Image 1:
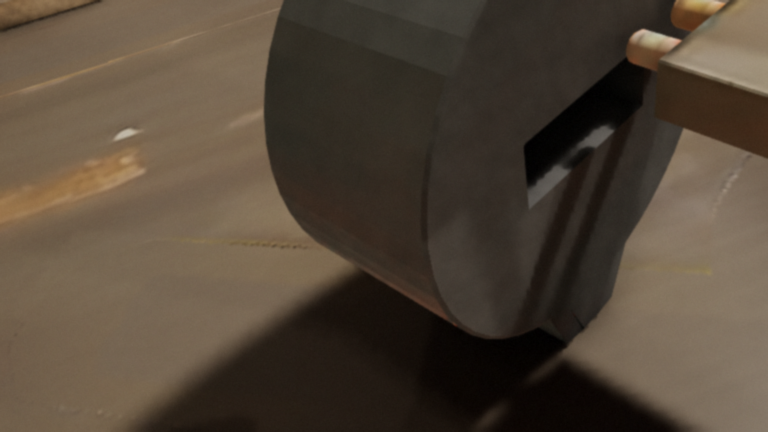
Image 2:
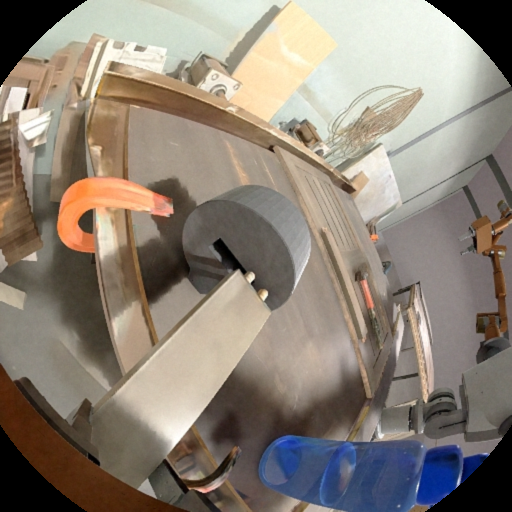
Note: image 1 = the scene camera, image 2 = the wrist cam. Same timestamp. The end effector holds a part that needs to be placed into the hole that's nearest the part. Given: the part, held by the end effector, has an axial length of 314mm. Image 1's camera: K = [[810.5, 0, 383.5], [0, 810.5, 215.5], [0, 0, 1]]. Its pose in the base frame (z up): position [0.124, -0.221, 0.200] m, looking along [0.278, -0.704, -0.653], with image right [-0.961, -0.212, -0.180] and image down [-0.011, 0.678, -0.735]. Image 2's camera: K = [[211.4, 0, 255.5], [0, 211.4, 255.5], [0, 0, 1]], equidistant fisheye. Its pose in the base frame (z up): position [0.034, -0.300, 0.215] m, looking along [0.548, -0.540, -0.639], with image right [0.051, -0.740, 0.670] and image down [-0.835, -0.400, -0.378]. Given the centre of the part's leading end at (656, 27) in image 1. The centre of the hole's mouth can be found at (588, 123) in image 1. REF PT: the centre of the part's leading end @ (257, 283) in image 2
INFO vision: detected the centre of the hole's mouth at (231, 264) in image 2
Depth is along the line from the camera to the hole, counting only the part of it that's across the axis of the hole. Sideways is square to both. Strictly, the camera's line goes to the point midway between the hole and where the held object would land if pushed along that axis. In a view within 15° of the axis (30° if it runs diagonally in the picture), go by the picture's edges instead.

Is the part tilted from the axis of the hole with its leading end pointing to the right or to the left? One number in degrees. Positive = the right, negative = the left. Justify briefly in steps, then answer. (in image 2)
Leading end at (257, 283)
50 mm back along its center line: (225, 322)
If it were straight, that would be at (227, 323)
The difference has a component of 2.2 px to the left
At about 1.38 px/mm, that's 2.2 / 1.38 = 1.6 mm
Its rear end leans asin(1.6 / 50) = 2° that way, so its leading end points to the right
So: +2
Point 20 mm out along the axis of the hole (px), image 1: (661, 149)
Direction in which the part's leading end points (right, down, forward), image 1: [-0.68, -0.40, 0.61]
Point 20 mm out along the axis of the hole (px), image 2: (218, 276)
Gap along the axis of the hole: 2.4 mm
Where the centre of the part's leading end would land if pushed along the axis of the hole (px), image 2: (259, 281)
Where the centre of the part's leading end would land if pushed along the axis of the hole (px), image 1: (647, 24)

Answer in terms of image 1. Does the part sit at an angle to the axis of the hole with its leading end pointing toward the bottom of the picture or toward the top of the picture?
Up

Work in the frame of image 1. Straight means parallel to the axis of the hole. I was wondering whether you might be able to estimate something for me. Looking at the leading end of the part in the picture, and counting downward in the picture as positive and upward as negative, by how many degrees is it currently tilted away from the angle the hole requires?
-2°
